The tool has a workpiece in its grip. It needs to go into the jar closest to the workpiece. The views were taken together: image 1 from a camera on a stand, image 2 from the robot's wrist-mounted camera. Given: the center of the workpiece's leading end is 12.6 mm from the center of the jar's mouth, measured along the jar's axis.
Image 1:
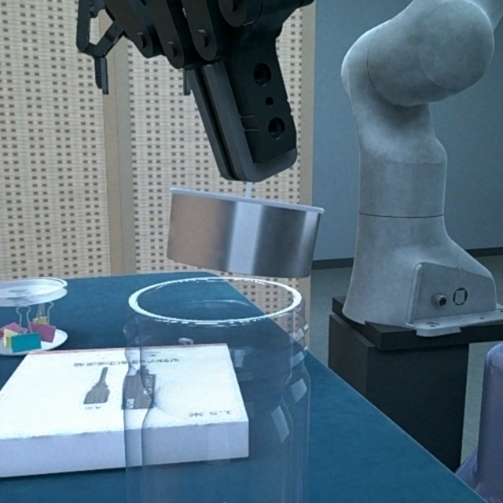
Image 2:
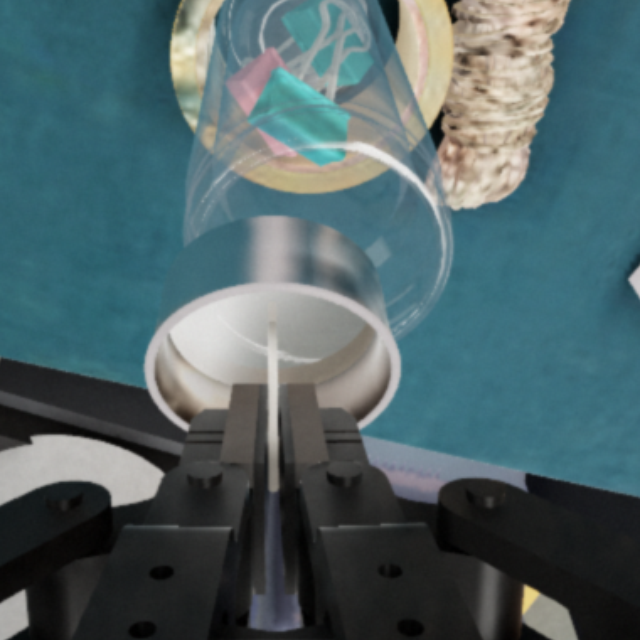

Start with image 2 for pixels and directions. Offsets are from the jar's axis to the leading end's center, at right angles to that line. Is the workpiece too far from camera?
Yes

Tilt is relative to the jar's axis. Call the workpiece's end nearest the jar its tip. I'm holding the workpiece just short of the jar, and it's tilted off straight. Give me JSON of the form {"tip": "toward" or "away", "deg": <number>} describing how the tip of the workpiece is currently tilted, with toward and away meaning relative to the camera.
{"tip": "toward", "deg": 10}

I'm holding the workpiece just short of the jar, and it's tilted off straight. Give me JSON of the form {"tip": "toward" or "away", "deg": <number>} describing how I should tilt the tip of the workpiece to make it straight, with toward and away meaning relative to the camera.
{"tip": "away", "deg": 10}
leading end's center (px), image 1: (238, 265)
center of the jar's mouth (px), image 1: (216, 296)
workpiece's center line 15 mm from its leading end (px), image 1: (244, 220)
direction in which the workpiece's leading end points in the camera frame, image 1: [-0.13, 0.99, 0.08]
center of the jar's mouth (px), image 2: (318, 261)
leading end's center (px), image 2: (272, 301)
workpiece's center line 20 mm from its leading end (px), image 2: (272, 371)
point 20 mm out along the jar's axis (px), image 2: (323, 312)
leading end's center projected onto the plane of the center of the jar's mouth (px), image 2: (272, 270)
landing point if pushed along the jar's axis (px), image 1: (238, 302)
